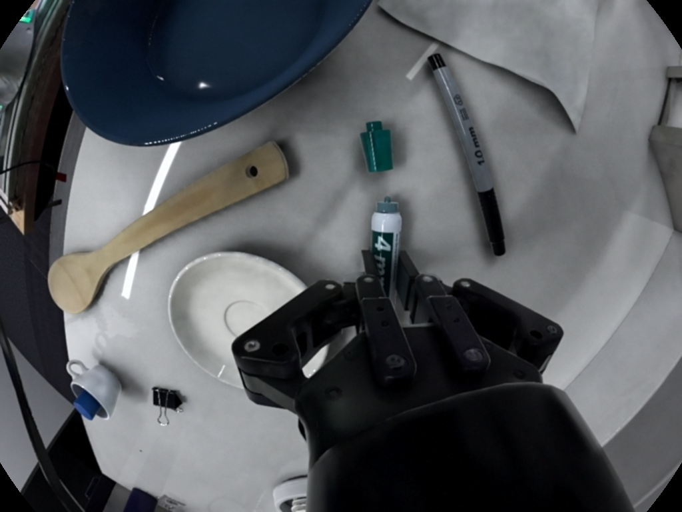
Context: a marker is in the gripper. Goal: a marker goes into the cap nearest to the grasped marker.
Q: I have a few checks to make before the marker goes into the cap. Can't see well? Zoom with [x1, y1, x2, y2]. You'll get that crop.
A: [300, 160, 440, 300]
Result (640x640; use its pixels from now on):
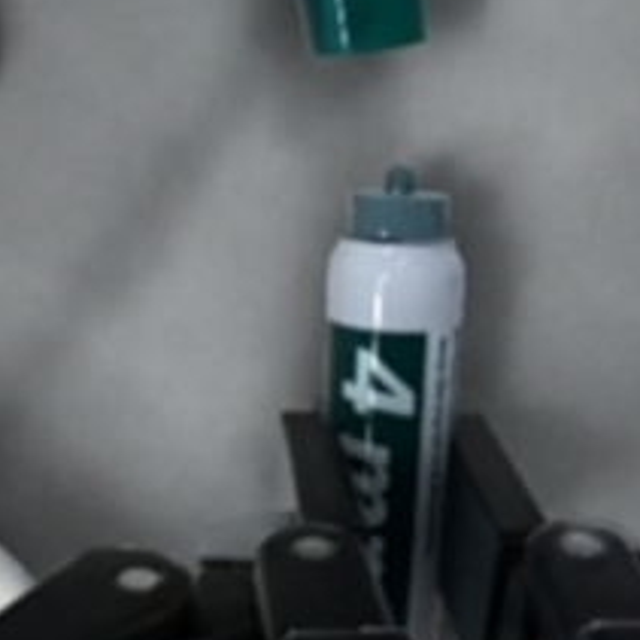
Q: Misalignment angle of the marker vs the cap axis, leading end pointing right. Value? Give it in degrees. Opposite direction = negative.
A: 9
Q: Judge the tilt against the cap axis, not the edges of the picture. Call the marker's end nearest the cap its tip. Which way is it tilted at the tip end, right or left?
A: right
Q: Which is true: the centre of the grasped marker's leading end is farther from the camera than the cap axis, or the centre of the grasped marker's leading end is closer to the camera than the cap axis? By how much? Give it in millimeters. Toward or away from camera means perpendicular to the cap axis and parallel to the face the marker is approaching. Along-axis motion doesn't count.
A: Can't tell exactly from this view: somewhere between 8.0 mm closer and 12.0 mm farther. A closer look or another angle would help.
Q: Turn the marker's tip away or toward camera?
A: toward
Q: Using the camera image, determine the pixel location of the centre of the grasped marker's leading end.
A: (400, 164)
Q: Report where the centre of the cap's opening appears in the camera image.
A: (369, 47)
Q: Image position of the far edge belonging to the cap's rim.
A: (368, 42)
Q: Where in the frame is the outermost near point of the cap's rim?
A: (369, 51)
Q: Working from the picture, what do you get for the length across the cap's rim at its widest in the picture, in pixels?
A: 105 px
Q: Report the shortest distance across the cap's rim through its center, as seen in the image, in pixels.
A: 9 px
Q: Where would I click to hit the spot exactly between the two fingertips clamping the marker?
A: (377, 476)
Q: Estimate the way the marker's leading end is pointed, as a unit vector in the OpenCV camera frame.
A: [0.01, -0.96, -0.28]
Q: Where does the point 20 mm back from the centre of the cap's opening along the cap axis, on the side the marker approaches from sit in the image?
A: (389, 202)
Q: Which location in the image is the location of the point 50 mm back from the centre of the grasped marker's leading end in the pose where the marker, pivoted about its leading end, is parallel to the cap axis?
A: (437, 519)
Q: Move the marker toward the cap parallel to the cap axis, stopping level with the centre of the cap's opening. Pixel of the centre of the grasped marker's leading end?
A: (384, 45)
